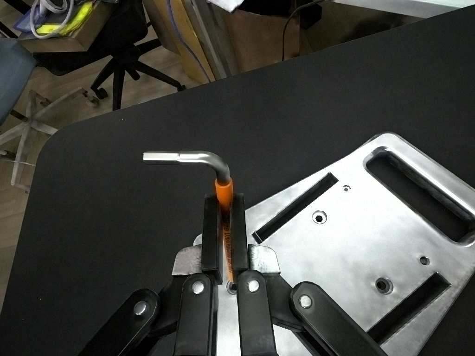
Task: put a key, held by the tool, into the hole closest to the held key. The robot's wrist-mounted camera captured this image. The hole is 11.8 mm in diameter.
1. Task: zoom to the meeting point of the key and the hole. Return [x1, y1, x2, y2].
[190, 230, 290, 330]
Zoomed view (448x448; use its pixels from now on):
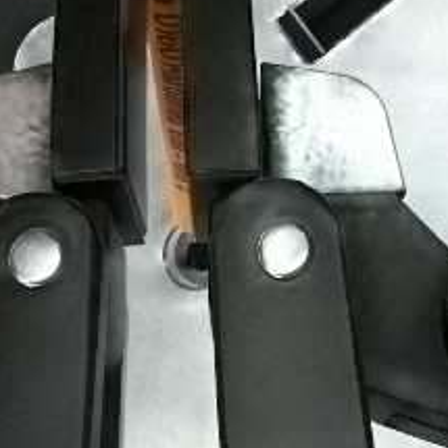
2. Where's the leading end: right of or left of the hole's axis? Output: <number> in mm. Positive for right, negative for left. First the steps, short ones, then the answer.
Leading end at [195, 231], hole at [194, 254]
Gap along the axis ≈ 2.9 mm
Pushed straight in, it lands at [199, 231]
Its miss has a component of 5.1 px right
Scale that way ≈ 4.87 px/mm
Offset = 5.1 / 4.87 = 1.0 mm
Answer: 1.0
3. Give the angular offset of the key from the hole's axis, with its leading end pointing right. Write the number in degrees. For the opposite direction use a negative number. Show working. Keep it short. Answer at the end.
Leading end at [195, 231]
50 mm back along its center line: [185, 134]
If it were straight, that would be at [116, 234]
The difference has a component of 61.0 px right
At about 6.02 px/mm, that's 61.0 / 6.02 = 10.1 mm
Its tail end leans asin(10.1 / 50) = 12° that way, so its leading end points left
Answer: -12
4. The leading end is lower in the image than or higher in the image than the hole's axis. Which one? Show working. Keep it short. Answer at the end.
Leading end at [195, 231], hole at [194, 254]
Gap along the axis ≈ 2.9 mm
Pushed straight in, it lands at [199, 231]
Its miss has a component of 23.0 px up in the image
Scale that way ≈ 5.46 px/mm
Offset = 23.0 / 5.46 = 4.2 mm
Answer: Higher
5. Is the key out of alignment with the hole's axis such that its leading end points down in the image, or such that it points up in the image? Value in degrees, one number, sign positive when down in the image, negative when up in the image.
17
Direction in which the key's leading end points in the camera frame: [0.02, 0.64, 0.77]
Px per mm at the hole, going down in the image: 5.5
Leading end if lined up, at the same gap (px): [190, 255]
